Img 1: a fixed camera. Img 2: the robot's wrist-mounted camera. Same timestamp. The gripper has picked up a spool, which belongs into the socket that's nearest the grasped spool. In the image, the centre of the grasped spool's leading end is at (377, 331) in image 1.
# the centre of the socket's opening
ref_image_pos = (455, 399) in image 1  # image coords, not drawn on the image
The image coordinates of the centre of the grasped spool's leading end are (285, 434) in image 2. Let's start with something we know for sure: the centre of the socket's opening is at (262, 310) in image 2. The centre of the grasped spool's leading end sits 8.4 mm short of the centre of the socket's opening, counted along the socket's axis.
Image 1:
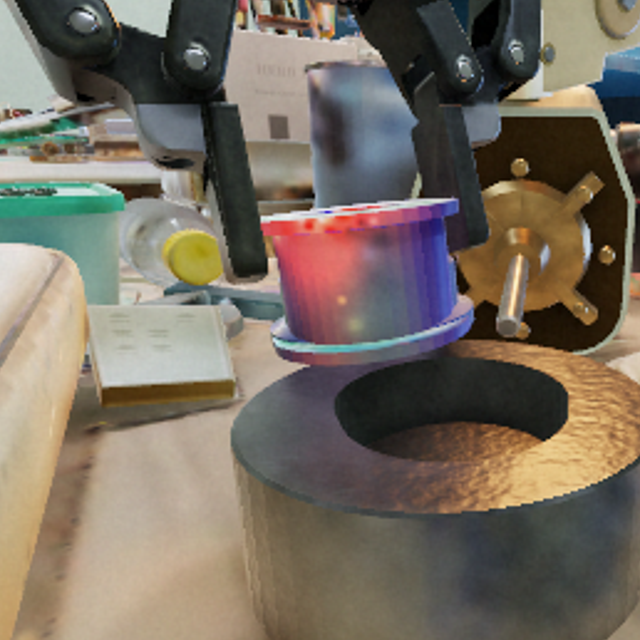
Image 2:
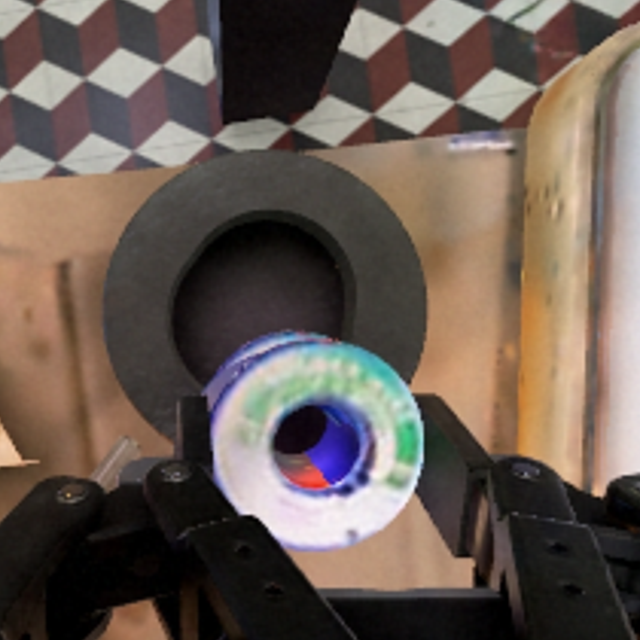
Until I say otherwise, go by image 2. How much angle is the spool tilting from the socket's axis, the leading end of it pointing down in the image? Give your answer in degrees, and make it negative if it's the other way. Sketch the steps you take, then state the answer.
Leading end at (285, 434)
30 mm back along its center line: (306, 464)
If it were straight, that would be at (296, 454)
The difference has a component of 10.0 px down in the image
At about 4.24 px/mm, that's 10.0 / 4.24 = 2.4 mm
Its tail end leans asin(2.4 / 30) = 5° that way, so its leading end points up in the image
Final answer: -5
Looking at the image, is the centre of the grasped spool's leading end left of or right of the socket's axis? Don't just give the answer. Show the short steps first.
Leading end at (285, 434), socket at (262, 310)
Gap along the axis ≈ 8.4 mm
Pushed straight in, it lands at (282, 429)
Its miss has a component of 20.2 px right
Scale that way ≈ 3.42 px/mm
Offset = 20.2 / 3.42 = 5.9 mm
Final answer: Right
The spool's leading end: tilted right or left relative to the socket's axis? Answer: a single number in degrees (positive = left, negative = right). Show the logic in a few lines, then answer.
Leading end at (285, 434)
30 mm back along its center line: (306, 464)
If it were straight, that would be at (296, 454)
The difference has a component of 10.8 px right
At about 4.28 px/mm, that's 10.8 / 4.28 = 2.5 mm
Its tail end leans asin(2.5 / 30) = 5° that way, so its leading end points left
Final answer: 5
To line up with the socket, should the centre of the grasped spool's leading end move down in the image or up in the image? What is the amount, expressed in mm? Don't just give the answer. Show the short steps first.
Leading end at (285, 434), socket at (262, 310)
Gap along the axis ≈ 8.4 mm
Pushed straight in, it lands at (282, 429)
Its miss has a component of 119.0 px down in the image
Scale that way ≈ 3.4 px/mm
Offset = 119.0 / 3.4 = 35.0 mm
Final answer: 35.0 mm up
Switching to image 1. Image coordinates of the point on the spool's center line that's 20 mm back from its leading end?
(365, 259)
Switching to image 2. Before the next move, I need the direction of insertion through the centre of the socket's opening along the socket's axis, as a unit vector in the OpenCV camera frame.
[0.07, 0.00, 1.00]
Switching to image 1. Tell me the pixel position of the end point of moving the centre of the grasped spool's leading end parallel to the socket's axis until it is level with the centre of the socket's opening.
(378, 360)
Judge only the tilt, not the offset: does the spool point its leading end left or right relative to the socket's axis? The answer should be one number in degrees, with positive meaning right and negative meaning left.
6
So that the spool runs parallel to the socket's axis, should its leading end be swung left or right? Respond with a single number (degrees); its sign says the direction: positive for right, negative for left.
-6
